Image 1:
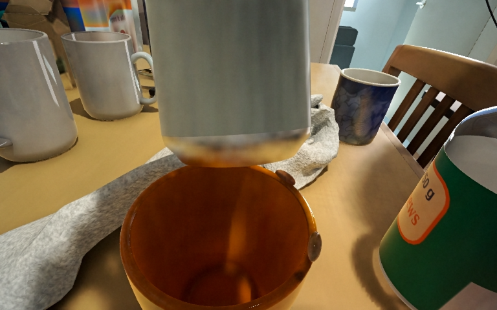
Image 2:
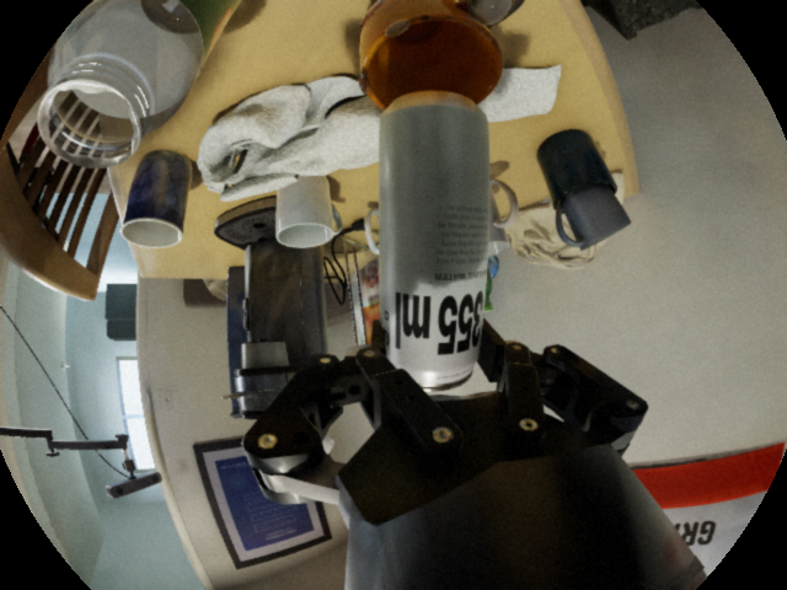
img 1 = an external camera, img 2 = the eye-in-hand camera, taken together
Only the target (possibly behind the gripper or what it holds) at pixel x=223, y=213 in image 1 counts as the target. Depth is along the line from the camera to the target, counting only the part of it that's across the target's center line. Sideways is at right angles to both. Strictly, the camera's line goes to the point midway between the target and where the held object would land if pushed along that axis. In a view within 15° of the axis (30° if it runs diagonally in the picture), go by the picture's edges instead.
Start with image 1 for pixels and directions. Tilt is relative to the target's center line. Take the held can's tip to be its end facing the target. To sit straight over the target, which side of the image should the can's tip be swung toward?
Left

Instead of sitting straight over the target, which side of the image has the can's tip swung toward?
Right

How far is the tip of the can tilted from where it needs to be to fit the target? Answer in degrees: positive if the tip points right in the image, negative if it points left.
+7°

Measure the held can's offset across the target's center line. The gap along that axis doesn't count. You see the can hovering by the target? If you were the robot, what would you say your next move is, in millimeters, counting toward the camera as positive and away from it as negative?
+5.3 mm

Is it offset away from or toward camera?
Away

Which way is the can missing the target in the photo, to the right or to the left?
It's missing it to the right.

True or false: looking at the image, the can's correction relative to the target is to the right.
False

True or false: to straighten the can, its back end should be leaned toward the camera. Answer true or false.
true

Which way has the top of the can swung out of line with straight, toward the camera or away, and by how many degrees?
Away from the camera, 26°
